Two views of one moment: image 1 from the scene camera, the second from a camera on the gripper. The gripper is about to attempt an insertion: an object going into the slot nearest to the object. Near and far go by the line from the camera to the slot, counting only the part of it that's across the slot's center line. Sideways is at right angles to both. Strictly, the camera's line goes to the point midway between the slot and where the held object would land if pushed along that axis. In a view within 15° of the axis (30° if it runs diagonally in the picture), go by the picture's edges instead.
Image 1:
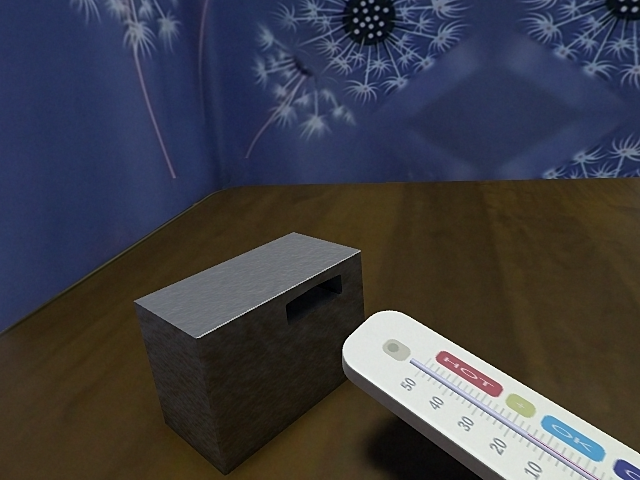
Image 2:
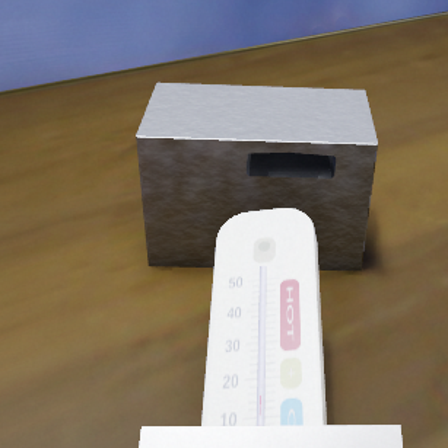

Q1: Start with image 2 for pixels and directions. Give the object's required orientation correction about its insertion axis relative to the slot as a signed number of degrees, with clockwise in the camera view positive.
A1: 11°

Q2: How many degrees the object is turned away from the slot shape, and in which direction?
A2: 11° counterclockwise

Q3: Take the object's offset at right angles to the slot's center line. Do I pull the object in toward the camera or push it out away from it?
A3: Pull it in toward the camera, 1.6 mm.

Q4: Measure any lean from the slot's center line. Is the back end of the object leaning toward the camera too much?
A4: No

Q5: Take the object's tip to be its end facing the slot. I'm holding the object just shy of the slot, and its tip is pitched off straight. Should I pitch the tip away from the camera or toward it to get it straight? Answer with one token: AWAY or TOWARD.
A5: AWAY

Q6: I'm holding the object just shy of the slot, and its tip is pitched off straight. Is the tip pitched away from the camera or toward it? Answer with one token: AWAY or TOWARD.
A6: TOWARD

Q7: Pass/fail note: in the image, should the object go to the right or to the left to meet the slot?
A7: To the right
